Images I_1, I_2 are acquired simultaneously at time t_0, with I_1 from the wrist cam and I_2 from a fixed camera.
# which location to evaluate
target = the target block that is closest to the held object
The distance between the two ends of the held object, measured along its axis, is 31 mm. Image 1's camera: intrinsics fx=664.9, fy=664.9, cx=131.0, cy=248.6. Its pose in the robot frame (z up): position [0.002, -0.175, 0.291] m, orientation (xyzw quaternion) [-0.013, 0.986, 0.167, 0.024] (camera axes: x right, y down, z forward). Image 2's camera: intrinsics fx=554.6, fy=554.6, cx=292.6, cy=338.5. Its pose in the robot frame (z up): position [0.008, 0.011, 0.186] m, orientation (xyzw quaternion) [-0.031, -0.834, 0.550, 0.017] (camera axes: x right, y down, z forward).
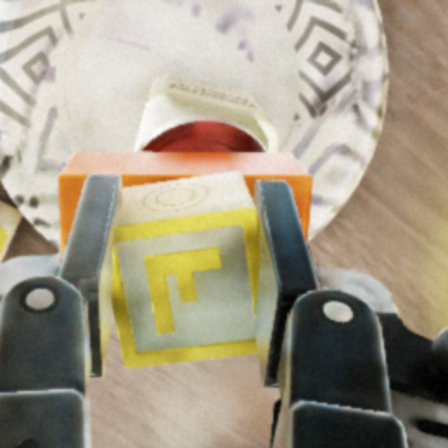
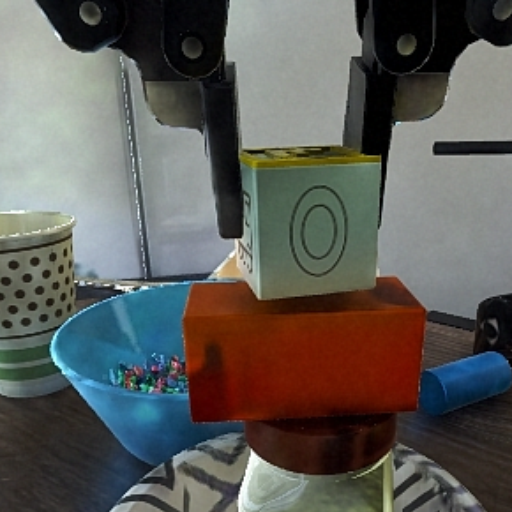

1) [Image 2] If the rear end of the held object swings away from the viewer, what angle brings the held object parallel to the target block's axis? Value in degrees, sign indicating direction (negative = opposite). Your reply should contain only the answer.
0.5
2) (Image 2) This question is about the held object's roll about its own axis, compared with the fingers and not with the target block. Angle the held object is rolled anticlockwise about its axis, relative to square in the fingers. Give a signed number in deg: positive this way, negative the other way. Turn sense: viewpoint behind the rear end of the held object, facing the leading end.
10.8
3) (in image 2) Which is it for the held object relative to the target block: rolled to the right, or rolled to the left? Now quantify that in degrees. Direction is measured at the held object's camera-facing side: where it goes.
Right, 9.3 deg
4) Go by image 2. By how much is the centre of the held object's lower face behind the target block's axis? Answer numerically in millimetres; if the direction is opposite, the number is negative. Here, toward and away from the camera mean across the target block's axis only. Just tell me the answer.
0.2
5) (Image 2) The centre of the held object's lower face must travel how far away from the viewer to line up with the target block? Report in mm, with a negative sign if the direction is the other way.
-0.2
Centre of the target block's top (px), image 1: (183, 234)
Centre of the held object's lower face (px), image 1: (185, 239)
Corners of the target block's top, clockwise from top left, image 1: (56, 174), (315, 175), (305, 291), (61, 288)
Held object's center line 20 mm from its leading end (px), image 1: (186, 271)
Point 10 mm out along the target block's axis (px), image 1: (184, 248)
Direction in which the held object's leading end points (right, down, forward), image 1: [0.06, -0.34, 0.94]
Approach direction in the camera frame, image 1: [0.05, -0.33, 0.94]
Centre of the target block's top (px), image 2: (300, 294)
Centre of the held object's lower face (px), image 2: (301, 277)
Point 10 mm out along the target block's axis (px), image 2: (300, 256)
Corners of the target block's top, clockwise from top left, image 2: (190, 281), (397, 275), (428, 308), (180, 318)
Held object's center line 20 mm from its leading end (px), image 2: (300, 199)
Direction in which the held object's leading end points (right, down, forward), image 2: [0.02, 0.92, 0.40]
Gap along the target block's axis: 4.4 mm
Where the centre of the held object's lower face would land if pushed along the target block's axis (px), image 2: (301, 294)
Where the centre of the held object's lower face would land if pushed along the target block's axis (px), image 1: (184, 233)
